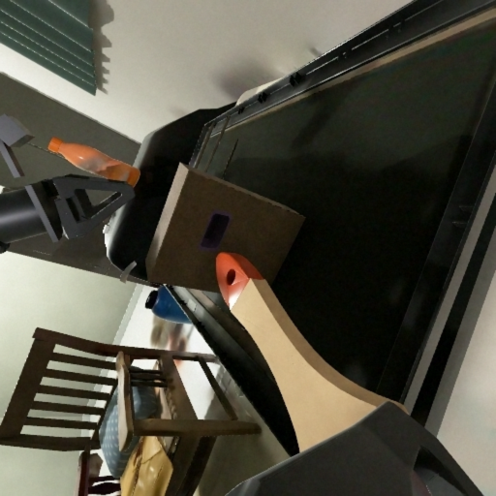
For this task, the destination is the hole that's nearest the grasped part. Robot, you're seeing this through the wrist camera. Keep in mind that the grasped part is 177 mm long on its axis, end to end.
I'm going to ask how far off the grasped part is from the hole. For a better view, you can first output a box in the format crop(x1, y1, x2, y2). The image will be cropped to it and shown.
crop(130, 160, 300, 330)
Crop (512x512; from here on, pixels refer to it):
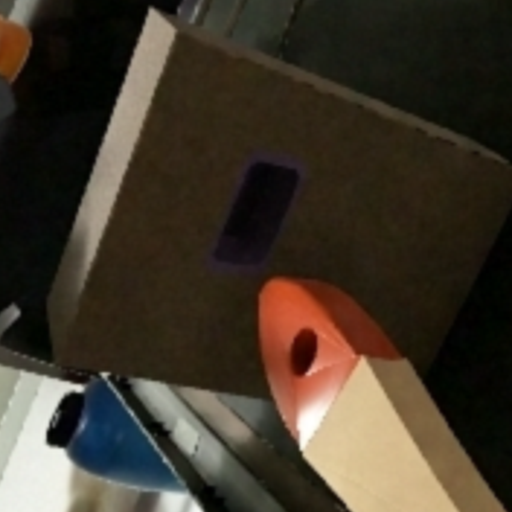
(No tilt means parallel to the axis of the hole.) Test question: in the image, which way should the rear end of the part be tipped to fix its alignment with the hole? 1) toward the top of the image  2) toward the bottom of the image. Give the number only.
1
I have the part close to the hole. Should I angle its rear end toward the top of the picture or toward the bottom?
Top
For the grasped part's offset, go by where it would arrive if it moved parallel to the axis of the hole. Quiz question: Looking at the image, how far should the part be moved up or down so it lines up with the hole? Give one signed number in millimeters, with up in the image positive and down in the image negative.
+7.4 mm
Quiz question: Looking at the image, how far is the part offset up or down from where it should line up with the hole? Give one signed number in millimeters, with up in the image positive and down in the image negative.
-7.4 mm
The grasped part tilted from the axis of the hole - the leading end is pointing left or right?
Left
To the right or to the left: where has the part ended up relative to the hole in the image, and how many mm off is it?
To the left, 1.6 mm
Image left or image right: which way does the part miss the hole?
Image left
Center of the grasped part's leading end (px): (278, 287)
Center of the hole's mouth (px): (257, 216)
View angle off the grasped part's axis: 41°
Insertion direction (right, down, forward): [-0.38, -0.42, 0.82]
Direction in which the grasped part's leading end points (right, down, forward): [-0.42, -0.54, 0.73]
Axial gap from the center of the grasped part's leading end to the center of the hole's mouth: 19.1 mm
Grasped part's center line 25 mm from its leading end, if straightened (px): (322, 352)
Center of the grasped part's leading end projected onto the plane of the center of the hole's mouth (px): (252, 248)
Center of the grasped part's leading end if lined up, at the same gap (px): (285, 252)
